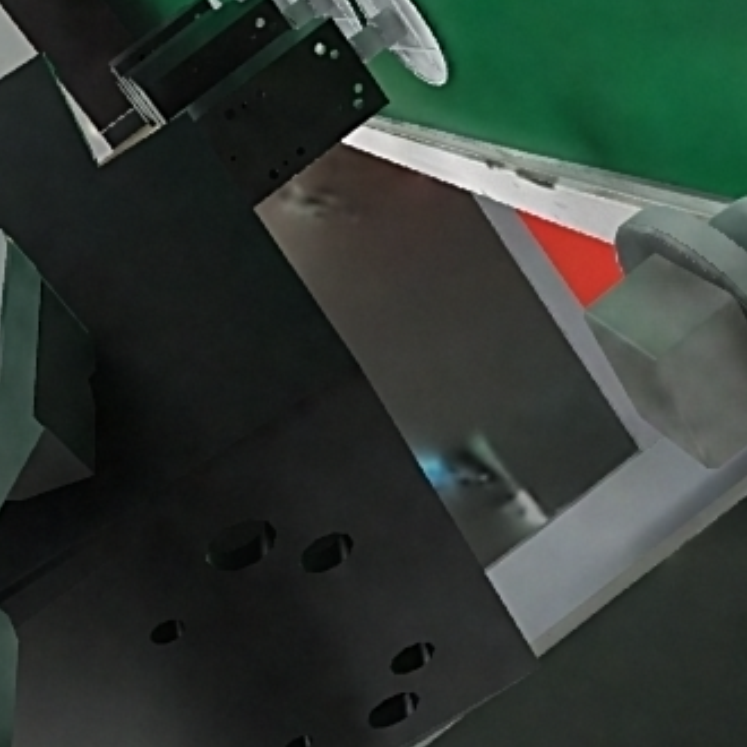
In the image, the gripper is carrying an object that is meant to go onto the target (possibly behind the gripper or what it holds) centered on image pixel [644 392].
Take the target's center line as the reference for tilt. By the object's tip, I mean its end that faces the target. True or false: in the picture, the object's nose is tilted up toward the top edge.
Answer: False
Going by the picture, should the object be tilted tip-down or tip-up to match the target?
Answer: tip-up
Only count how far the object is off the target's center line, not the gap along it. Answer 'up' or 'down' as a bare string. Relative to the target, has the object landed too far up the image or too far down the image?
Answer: up
